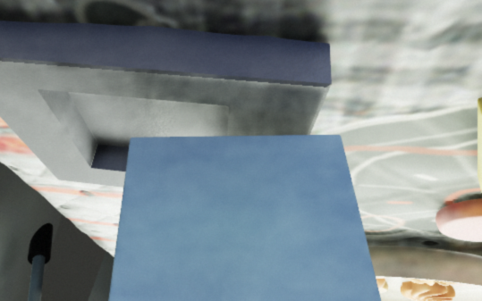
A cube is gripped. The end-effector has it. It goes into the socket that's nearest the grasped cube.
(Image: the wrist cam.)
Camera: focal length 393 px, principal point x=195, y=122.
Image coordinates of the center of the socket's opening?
x=145, y=143

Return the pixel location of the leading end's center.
x=231, y=184

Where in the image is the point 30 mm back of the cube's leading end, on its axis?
x=235, y=274

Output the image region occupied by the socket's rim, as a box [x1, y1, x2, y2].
[36, 89, 228, 182]

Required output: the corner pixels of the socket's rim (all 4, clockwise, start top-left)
x=36, y=89, x=228, y=105, x=225, y=182, x=90, y=168

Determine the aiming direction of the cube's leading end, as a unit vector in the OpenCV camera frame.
[0.01, -0.81, 0.59]

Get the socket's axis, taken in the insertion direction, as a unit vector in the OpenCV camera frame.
[0.13, -0.86, 0.50]

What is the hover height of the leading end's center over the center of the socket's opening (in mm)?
13 mm

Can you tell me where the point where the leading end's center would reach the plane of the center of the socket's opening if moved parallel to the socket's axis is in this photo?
x=234, y=150

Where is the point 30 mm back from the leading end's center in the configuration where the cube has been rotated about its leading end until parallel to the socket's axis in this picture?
x=222, y=275

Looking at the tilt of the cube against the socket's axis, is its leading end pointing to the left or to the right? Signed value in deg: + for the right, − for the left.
-6

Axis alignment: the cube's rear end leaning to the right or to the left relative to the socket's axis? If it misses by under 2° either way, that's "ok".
right

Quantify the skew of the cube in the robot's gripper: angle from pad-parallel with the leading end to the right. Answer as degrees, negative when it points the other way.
0

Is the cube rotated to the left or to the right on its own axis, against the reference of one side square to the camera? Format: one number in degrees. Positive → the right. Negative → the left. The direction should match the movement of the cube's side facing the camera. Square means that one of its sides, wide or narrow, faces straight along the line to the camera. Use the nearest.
3

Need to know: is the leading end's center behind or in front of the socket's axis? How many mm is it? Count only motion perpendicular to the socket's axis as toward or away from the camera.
in front, 6 mm

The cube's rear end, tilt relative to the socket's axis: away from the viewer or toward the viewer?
toward

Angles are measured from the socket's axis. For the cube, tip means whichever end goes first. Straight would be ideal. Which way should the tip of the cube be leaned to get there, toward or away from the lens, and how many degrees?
Toward the lens, 7°
